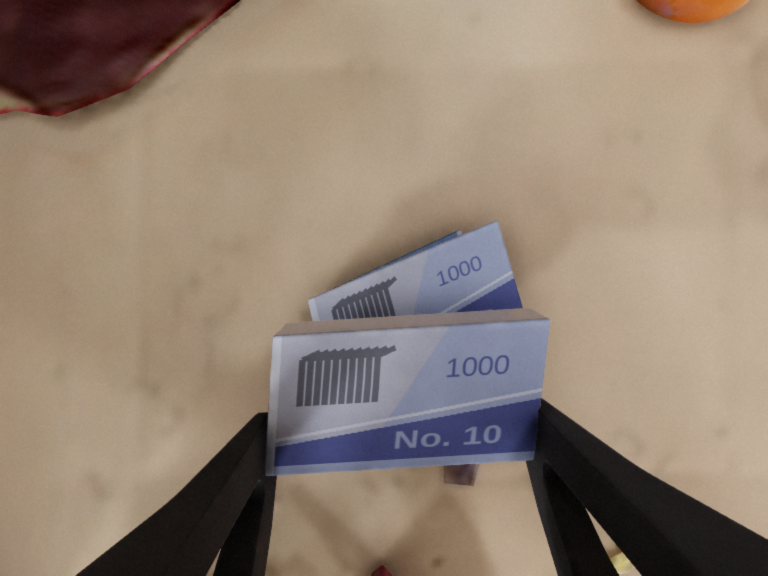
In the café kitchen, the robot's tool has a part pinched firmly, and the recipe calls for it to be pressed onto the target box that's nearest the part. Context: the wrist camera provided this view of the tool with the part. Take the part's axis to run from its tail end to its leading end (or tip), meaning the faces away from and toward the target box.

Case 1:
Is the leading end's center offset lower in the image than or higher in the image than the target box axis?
Lower
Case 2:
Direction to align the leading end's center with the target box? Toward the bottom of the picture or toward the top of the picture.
Up
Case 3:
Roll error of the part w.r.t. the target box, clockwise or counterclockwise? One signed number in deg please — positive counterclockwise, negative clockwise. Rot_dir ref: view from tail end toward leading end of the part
-19
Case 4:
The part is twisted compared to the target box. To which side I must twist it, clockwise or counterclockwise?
Counterclockwise
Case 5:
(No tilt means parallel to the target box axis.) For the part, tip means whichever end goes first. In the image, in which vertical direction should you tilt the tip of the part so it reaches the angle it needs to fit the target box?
Down
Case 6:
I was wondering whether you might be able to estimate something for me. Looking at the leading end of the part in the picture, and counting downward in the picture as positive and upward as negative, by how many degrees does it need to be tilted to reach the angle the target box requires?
+9°
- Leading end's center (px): (401, 379)
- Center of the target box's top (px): (415, 313)
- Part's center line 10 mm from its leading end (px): (403, 394)
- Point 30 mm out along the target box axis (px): (422, 319)
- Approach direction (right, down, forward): [0.02, 0.02, 1.00]
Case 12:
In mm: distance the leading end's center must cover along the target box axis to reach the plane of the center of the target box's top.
Unclear when looking along the axis: probably 15 to 29 mm. A side view would settle it.
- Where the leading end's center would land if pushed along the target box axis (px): (399, 366)
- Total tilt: 9 degrees
